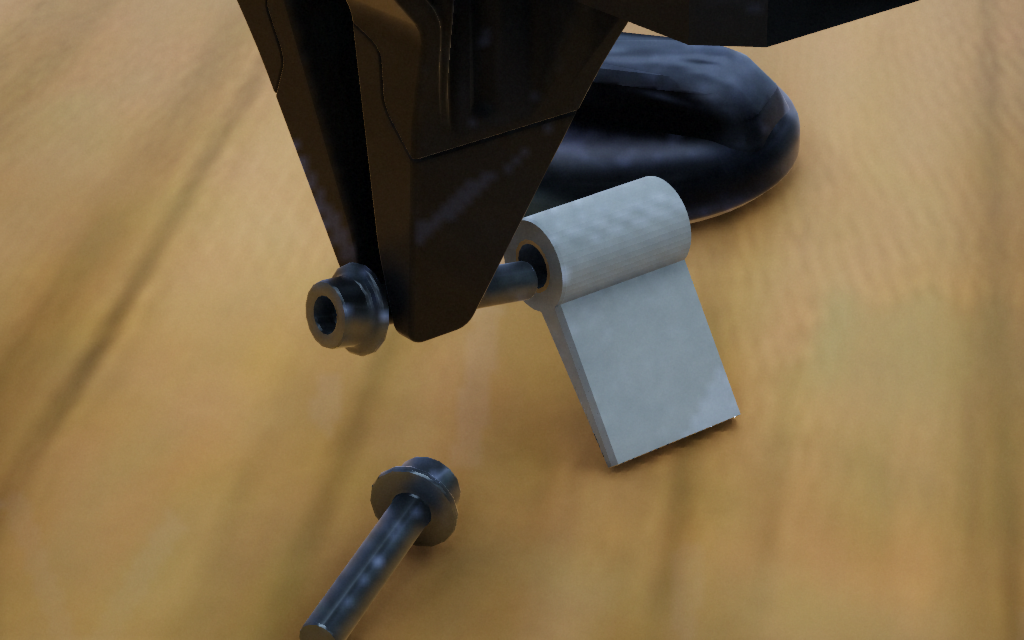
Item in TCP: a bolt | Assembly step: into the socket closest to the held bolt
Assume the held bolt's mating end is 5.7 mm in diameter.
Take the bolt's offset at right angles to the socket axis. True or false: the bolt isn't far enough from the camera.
True
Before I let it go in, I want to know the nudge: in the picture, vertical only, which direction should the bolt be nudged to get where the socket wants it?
Up
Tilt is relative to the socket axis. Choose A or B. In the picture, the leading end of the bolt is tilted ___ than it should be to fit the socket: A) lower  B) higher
A
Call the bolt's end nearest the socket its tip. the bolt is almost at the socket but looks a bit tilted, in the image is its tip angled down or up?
its tip is angled down.
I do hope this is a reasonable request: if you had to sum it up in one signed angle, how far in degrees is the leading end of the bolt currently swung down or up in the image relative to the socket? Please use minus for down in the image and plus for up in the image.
-7°
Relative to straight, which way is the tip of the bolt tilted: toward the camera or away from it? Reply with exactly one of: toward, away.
away
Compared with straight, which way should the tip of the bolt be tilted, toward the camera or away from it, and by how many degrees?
Toward the camera, 6°
